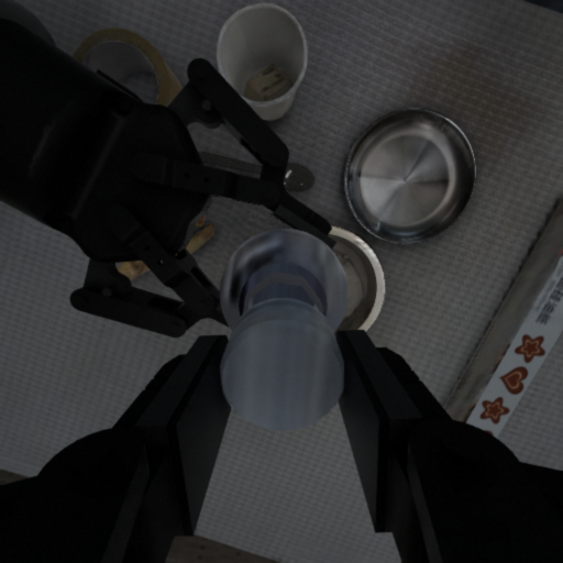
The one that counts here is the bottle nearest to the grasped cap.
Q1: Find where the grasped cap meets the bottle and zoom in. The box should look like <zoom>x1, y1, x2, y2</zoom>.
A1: <zoom>180, 240, 390, 450</zoom>
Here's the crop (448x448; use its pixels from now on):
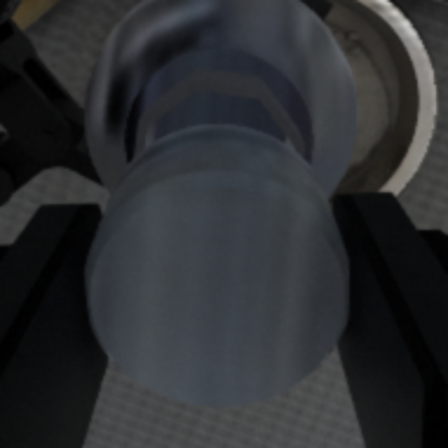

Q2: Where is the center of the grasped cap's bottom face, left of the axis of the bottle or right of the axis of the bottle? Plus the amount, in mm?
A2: right, 1 mm

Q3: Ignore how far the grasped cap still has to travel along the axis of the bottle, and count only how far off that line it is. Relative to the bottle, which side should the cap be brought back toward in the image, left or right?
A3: Left

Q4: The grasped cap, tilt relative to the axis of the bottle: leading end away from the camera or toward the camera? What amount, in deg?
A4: toward, 7.4°

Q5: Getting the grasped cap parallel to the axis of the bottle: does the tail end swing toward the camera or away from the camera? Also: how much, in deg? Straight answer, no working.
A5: toward, 7.4°

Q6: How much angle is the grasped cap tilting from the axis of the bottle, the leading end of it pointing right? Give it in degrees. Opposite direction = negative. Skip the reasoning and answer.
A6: -1.6

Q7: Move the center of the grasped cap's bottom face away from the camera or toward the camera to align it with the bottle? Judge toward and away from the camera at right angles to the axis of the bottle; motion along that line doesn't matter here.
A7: toward
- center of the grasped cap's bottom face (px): (218, 230)
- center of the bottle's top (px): (216, 166)
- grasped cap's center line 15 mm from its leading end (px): (217, 295)
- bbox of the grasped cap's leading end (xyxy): [106, 124, 331, 325]
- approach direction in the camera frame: [0.03, -0.16, 0.99]
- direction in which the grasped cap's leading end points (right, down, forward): [0.01, -0.29, 0.96]
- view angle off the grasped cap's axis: 29.4°
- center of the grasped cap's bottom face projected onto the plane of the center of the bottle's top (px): (219, 217)
